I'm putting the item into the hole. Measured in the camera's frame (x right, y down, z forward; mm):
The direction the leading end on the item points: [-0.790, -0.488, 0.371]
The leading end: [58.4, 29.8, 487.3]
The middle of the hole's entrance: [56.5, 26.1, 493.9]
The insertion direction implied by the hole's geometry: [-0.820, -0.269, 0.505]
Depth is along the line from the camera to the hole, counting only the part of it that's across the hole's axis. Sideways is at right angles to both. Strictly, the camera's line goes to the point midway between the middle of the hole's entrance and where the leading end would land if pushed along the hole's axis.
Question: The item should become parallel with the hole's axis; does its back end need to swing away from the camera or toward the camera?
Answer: Toward

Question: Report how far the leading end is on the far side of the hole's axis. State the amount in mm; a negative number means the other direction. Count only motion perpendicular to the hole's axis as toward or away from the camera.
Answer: -4.2

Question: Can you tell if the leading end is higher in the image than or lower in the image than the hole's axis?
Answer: Lower

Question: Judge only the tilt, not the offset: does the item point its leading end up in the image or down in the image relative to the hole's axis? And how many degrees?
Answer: Up, 12°
